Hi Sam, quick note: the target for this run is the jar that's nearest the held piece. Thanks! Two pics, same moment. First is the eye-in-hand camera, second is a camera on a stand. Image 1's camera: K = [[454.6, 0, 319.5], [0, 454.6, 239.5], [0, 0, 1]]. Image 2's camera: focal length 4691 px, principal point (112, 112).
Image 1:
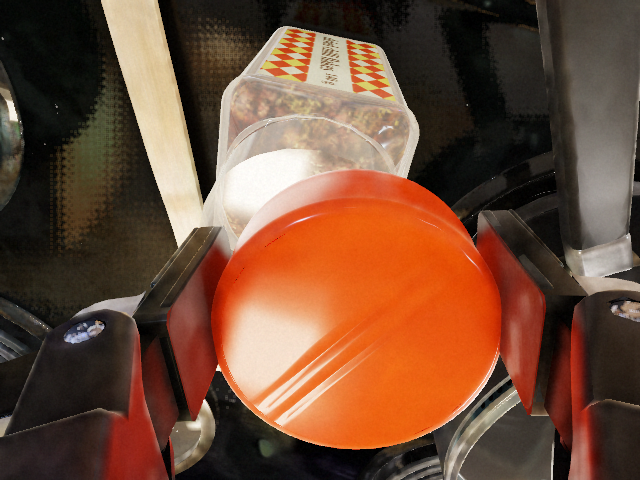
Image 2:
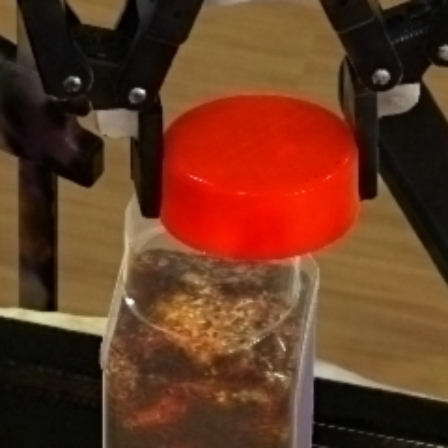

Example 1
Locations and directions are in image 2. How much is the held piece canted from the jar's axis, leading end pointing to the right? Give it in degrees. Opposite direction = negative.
2

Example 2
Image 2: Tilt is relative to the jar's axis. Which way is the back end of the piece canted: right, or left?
It's canted left.

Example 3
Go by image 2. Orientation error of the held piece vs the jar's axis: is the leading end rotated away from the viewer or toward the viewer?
Toward

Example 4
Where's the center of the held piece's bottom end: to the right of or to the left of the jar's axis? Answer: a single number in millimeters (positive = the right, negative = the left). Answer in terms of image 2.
13

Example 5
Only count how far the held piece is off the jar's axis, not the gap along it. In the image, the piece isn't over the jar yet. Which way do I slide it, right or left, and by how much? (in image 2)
Left, 13 mm

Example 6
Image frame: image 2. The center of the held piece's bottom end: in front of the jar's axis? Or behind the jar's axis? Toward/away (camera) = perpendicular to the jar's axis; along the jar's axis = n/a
In front

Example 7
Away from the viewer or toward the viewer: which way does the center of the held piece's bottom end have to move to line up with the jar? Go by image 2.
Away
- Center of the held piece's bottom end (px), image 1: (352, 289)
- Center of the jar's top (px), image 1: (301, 246)
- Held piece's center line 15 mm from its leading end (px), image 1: (353, 323)
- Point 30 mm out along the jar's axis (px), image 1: (292, 333)
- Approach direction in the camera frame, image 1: [0.03, -0.54, 0.84]
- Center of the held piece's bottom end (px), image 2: (258, 207)
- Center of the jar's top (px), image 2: (213, 221)
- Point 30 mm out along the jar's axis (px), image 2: (215, 144)
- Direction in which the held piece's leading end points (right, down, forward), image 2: [0.02, 0.86, 0.51]
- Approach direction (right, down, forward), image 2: [-0.01, 0.74, 0.67]
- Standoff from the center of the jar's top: 10 mm
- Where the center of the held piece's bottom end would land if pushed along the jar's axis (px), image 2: (257, 233)
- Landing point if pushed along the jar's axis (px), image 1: (351, 263)

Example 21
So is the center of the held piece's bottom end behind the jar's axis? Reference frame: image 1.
Yes

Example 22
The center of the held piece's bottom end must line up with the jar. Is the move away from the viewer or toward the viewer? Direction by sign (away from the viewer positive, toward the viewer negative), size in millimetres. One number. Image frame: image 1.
-5

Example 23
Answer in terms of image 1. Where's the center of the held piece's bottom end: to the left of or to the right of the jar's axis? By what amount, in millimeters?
Right, 12 mm

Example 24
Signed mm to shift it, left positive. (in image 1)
12 mm

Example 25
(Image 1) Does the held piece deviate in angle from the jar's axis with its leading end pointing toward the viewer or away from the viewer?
Away

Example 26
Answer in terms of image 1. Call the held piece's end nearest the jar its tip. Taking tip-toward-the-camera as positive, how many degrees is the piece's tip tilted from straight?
-11 degrees
